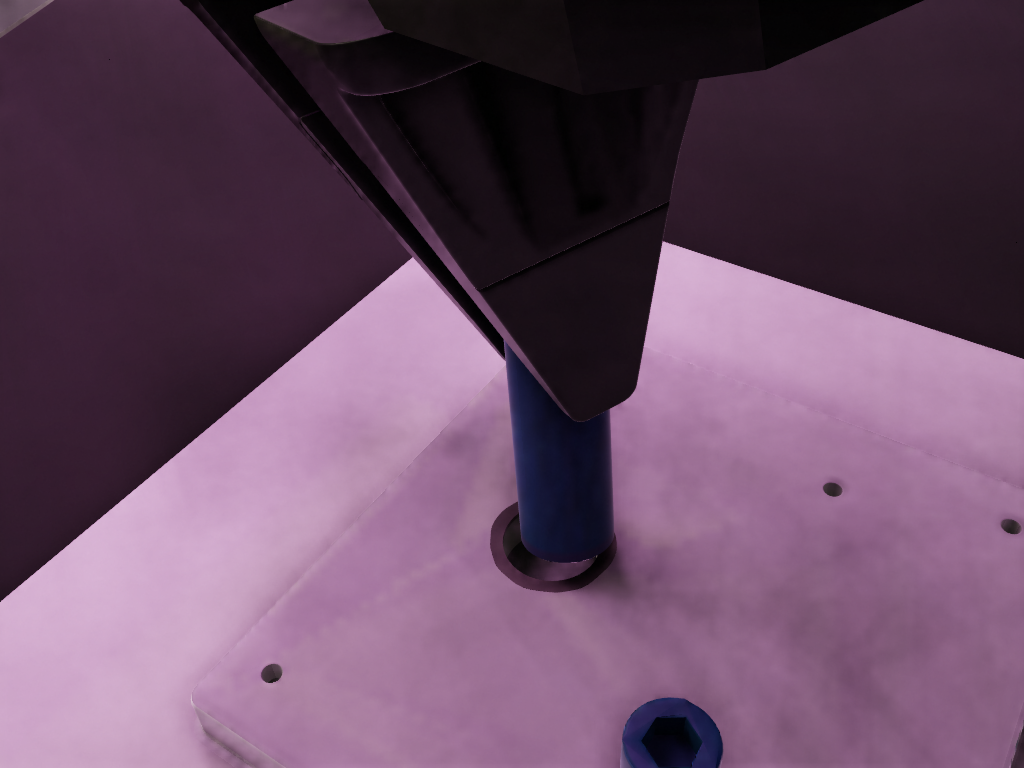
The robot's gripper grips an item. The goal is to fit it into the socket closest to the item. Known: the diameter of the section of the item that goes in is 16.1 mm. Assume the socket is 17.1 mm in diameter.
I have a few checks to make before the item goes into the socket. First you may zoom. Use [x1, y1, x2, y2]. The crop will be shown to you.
[450, 350, 740, 640]
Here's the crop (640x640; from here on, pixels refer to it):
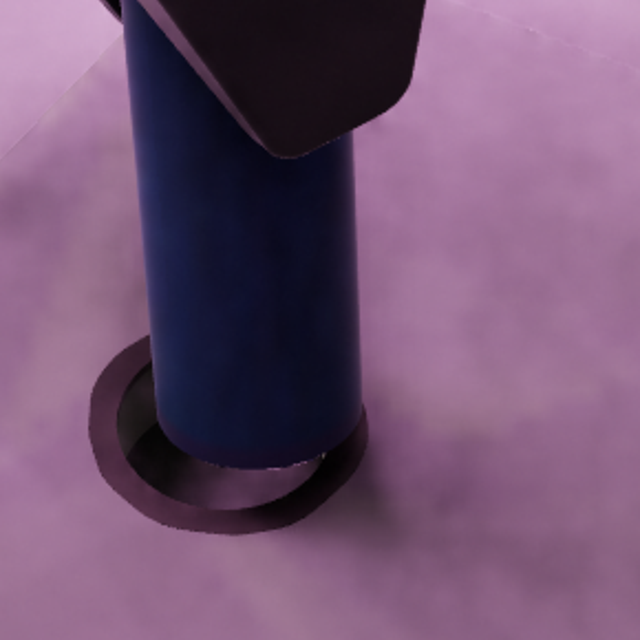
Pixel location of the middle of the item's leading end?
(259, 409)
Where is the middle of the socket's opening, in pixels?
(224, 420)
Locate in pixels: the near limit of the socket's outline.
(223, 510)
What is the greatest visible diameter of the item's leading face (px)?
206 px
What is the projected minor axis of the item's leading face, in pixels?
125 px
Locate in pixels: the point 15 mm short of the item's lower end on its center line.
(249, 248)
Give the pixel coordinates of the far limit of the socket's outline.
(225, 337)
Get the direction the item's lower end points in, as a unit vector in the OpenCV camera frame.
[0.08, 0.88, 0.47]
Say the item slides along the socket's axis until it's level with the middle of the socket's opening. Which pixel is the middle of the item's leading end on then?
(259, 430)
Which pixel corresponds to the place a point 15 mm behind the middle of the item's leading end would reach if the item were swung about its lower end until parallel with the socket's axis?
(261, 280)
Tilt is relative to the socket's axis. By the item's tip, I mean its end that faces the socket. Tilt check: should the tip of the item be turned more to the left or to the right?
left
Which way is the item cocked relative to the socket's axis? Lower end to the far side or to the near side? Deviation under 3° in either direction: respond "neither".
near side
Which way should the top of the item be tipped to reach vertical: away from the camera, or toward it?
toward
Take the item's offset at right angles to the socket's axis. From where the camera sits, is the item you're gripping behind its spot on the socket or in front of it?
In front
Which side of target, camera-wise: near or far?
Near.
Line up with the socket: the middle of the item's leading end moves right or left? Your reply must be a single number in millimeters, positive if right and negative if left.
-2.8
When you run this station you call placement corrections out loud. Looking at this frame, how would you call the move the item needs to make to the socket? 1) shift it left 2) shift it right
1
